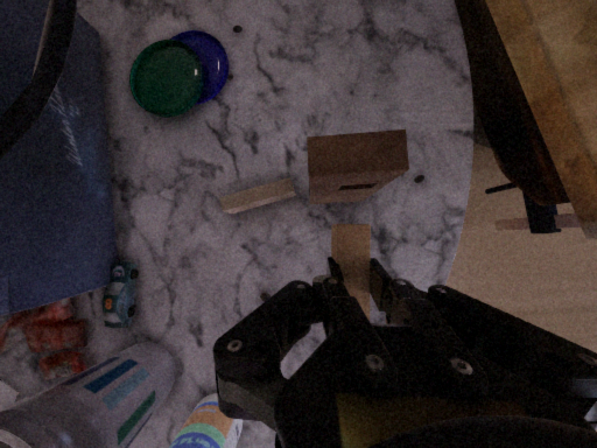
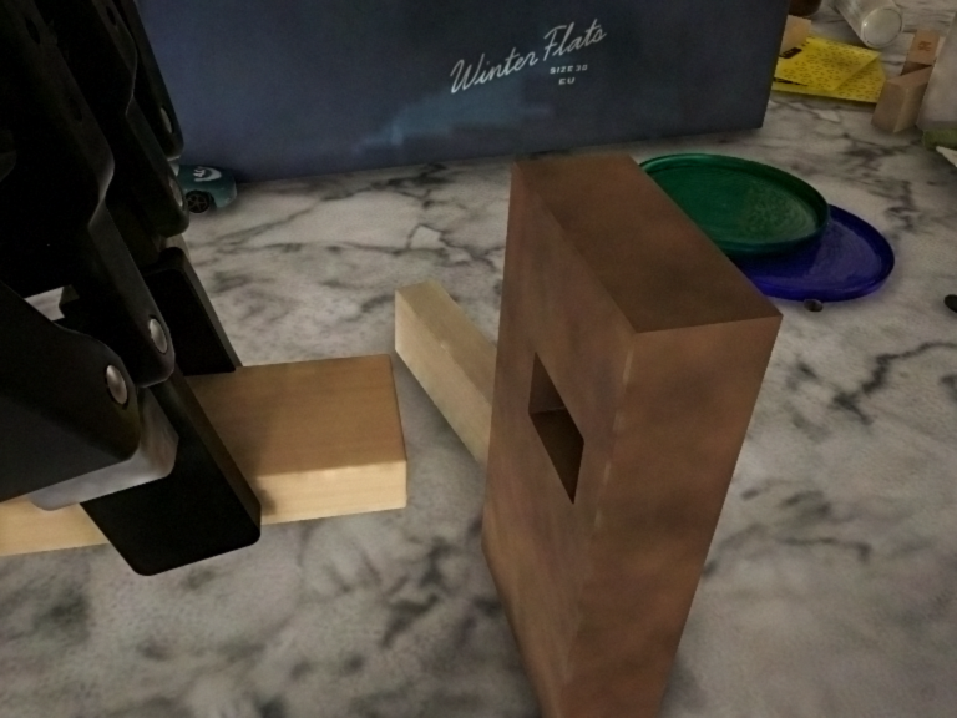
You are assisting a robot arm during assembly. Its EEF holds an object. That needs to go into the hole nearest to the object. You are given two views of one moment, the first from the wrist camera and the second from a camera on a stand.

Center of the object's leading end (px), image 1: (350, 224)
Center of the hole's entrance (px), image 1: (356, 187)
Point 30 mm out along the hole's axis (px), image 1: (359, 226)
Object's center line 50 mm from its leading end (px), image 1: (349, 291)
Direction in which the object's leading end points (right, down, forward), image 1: [0.02, -1.00, 0.04]
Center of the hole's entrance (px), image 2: (553, 425)
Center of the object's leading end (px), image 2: (398, 428)
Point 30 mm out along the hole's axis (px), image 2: (394, 448)
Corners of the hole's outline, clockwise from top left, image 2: (535, 350), (584, 440), (573, 506), (527, 412)
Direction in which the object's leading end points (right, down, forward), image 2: [0.98, -0.09, 0.18]
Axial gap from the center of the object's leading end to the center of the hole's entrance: 28.0 mm
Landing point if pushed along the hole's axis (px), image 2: (541, 408)
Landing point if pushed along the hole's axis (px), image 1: (347, 188)

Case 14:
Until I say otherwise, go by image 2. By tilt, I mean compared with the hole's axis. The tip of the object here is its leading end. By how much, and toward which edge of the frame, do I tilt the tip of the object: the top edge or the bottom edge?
2° toward the top edge

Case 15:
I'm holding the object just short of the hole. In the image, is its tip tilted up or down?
Down

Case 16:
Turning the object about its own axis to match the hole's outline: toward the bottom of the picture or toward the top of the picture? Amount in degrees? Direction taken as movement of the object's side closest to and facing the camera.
Up, 11°

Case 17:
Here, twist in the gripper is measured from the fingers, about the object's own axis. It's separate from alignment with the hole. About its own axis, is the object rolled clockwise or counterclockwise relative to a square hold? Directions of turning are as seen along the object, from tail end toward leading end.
Clockwise

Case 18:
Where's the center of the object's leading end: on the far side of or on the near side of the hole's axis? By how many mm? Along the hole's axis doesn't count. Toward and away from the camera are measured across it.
Far side, 5.7 mm

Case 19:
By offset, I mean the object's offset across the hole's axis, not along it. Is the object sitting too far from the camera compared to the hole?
Yes

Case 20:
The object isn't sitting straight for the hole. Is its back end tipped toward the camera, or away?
Away
